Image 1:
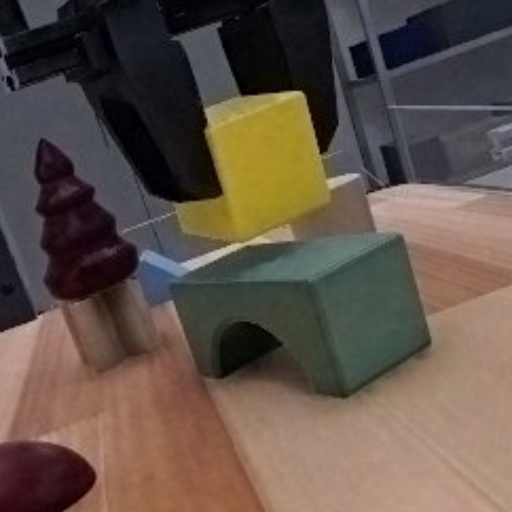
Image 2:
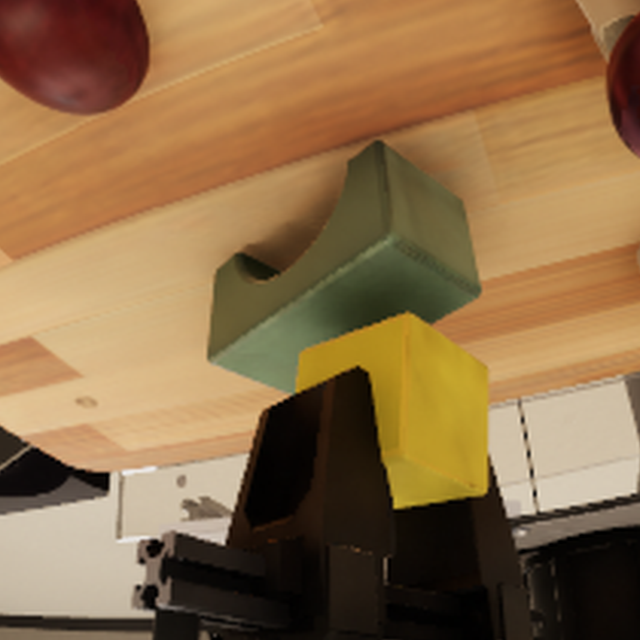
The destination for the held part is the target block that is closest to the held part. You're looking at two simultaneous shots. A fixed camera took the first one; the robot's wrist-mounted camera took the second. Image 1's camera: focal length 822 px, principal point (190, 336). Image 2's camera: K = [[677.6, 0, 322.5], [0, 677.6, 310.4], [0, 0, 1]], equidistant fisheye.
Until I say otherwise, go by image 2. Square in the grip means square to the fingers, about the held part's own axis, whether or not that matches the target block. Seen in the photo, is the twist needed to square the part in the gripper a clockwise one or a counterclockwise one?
It's a counterclockwise twist.
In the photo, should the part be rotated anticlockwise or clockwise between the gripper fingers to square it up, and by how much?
It should be rotated 2.2° anticlockwise between the fingers.
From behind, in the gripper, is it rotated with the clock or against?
with
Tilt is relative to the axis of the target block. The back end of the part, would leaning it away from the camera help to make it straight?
No
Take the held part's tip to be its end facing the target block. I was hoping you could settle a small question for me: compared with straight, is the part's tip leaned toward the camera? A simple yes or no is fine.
Yes
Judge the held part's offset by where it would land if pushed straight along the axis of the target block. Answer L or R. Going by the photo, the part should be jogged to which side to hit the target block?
L
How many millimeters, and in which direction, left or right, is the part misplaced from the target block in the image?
12.6 mm, right
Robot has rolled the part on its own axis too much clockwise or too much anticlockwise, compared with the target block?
clockwise
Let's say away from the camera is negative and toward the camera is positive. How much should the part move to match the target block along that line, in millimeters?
-2.8 mm
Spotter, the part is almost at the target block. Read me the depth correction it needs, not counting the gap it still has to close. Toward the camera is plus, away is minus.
-2.8 mm
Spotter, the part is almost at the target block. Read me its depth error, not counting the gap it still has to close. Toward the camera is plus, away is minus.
+2.8 mm
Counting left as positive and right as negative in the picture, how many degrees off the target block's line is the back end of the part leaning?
6.7°
